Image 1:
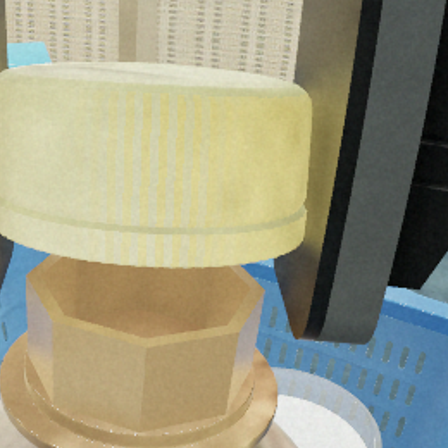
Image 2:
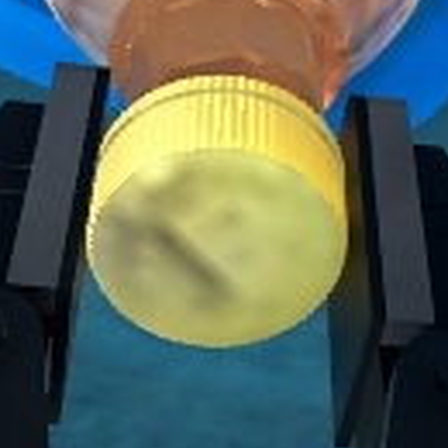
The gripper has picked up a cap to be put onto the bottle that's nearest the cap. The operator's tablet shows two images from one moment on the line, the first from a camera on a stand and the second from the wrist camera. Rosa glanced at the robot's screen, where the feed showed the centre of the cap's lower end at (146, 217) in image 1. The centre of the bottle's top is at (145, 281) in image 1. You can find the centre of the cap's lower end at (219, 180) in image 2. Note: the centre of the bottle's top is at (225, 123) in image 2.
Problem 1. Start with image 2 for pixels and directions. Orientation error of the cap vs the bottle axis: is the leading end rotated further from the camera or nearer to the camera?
further

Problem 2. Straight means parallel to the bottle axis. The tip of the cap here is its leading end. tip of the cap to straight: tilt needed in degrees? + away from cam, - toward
-9°

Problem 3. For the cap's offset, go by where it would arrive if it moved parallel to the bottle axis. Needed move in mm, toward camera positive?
1.9 mm

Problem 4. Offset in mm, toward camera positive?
-1.9 mm

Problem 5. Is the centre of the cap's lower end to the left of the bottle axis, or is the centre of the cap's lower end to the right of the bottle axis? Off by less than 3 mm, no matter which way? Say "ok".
ok

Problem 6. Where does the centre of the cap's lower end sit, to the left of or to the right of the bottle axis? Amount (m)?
0.0006 m left

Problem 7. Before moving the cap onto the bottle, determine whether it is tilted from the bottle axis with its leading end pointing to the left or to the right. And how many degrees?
0 deg
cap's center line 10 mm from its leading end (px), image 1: (151, 116)
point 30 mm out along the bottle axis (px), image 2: (221, 311)
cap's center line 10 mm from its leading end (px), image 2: (219, 231)
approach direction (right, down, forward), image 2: [-0.03, -0.60, 0.80]
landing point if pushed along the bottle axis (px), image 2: (220, 134)
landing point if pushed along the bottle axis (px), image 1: (141, 290)
